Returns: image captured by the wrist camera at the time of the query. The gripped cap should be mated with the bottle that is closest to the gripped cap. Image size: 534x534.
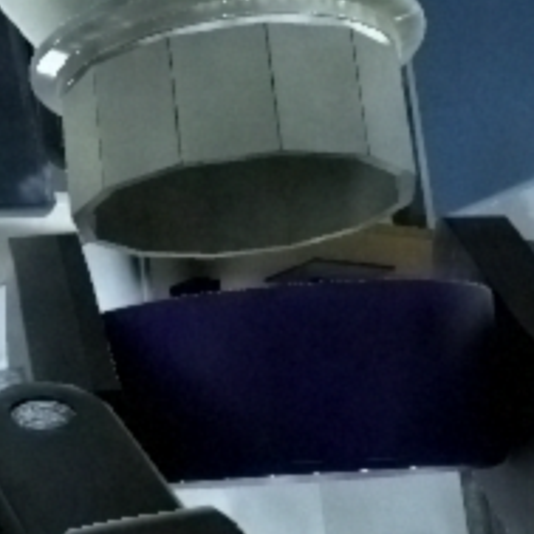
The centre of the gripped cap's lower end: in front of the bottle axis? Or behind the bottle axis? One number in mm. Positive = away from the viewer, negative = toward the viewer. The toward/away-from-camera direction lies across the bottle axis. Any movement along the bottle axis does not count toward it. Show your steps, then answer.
Leading end at [277, 308], bottle at [243, 209]
Gap along the axis ≈ 10.8 mm
Pushed straight on, it lands at [264, 205]
Its miss has a component of 1.8 px toward the viewer
Scale that way ≈ 2.82 px/mm
Offset = 1.8 / 2.82 = 0.6 mm
Answer: -0.6
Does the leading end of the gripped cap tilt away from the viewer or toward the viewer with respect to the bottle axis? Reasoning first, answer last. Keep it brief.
Leading end at [277, 308]
10 mm back along its center line: [286, 409]
If it were straight, that would be at [289, 407]
The difference has a component of 1.8 px away from the viewer
At about 1.71 px/mm, that's 1.8 / 1.71 = 1.1 mm
Its rear end leans asin(1.1 / 10) = 6° that way, so its leading end points toward the viewer
Answer: Toward
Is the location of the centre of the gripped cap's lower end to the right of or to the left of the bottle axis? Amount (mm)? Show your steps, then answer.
Leading end at [277, 308], bottle at [243, 209]
Gap along the axis ≈ 10.8 mm
Pushed straight on, it lands at [264, 205]
Its miss has a component of 22.0 px to the right
Scale that way ≈ 9.96 px/mm
Offset = 22.0 / 9.96 = 2.2 mm
Answer: Right, 2.2 mm
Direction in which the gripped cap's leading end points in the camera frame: [-0.05, -0.98, 0.19]
